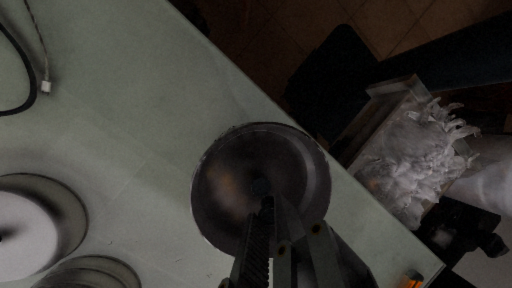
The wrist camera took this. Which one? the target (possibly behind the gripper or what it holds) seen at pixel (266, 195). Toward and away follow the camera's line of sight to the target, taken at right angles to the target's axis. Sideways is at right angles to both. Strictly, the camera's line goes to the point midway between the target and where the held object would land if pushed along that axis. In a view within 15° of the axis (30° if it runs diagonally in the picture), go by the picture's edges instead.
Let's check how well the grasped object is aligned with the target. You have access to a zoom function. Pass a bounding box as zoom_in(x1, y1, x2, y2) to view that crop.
zoom_in(110, 18, 380, 288)
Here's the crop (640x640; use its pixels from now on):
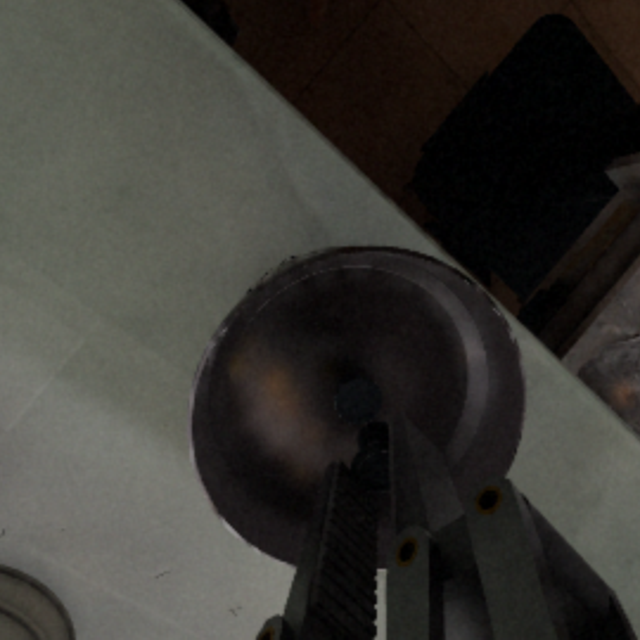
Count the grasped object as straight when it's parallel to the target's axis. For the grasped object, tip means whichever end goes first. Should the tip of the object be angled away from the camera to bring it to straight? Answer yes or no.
yes
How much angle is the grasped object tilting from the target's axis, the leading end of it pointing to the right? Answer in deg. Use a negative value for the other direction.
10
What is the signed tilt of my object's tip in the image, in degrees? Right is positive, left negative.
10°
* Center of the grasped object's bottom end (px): (376, 436)
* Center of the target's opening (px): (370, 421)
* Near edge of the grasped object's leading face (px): (368, 422)
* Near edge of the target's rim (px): (298, 268)
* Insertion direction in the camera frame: [-0.16, -0.14, 0.98]
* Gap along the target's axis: 13.0 mm
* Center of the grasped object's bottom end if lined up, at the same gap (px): (377, 436)
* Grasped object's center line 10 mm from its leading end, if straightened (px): (382, 449)
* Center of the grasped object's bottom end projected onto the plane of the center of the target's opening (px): (369, 421)
